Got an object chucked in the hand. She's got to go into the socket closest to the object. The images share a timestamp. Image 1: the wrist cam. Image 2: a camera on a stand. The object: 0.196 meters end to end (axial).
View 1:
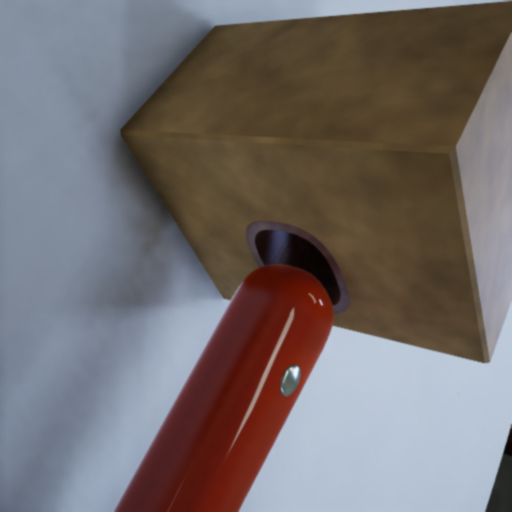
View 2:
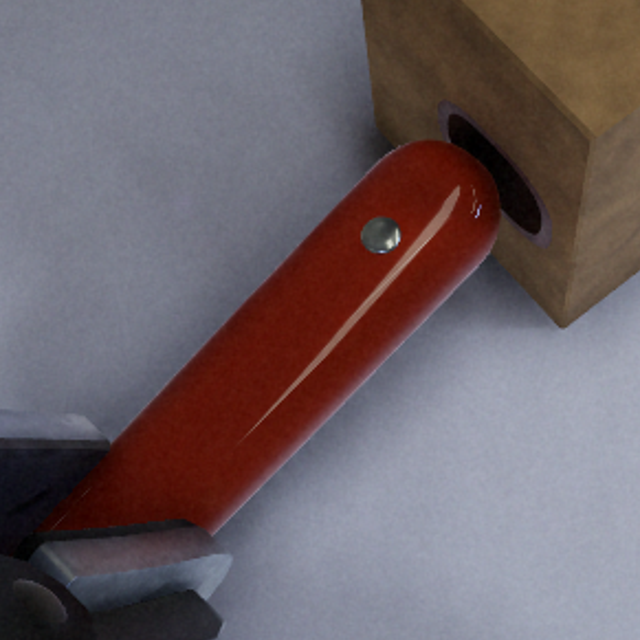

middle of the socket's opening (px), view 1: [297, 269]
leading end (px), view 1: [305, 274]
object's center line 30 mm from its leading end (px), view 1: [211, 446]
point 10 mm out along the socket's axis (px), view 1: [269, 317]
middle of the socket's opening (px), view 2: [493, 174]
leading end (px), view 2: [476, 163]
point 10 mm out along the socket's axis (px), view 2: [432, 218]
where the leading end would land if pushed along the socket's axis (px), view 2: [486, 156]
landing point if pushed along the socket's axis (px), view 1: [310, 267]
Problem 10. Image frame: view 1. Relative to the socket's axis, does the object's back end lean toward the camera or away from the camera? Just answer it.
away
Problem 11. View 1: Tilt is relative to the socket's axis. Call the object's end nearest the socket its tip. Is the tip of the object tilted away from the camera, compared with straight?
No
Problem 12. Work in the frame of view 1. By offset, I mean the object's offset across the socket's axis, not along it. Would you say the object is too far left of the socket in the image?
No
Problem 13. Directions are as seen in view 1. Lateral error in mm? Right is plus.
1.5 mm
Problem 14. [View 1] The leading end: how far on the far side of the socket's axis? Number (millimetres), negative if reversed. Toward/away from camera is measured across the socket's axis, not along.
-2.8
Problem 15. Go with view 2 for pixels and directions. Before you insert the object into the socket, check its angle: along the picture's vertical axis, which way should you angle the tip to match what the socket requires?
Down
